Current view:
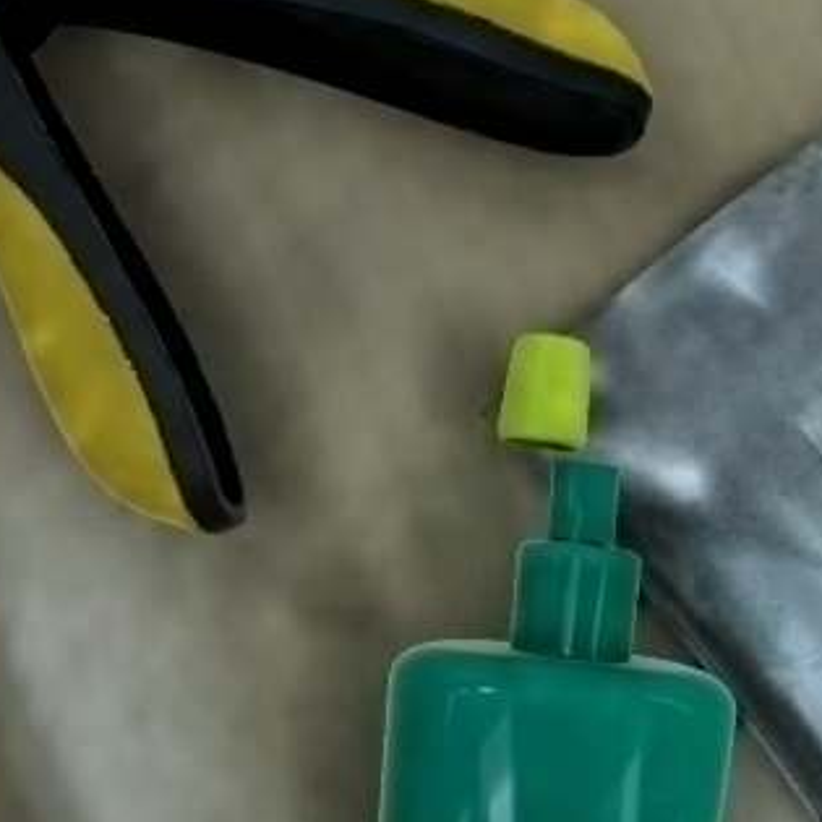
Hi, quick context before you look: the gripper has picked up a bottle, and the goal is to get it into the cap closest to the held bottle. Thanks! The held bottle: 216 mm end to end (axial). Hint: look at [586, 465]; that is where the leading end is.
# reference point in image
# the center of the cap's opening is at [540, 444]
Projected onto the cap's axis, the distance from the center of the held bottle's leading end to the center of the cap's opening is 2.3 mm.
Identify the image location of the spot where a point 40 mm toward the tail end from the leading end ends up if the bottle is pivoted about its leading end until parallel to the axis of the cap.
[541, 759]

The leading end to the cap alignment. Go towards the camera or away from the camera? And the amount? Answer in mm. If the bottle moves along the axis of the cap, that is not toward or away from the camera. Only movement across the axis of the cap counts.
Hard to tell from this view: probably between 0.0 mm and 14.0 mm away. I'd look again from closer, or from another side.

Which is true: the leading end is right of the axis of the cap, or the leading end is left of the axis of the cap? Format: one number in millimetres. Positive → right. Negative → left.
6.2

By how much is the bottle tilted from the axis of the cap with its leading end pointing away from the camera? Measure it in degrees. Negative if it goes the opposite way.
0

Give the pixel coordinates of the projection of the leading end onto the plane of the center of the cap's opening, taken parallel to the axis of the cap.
[588, 448]

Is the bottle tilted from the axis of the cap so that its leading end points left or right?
left

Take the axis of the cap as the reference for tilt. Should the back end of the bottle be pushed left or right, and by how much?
Left, 4°
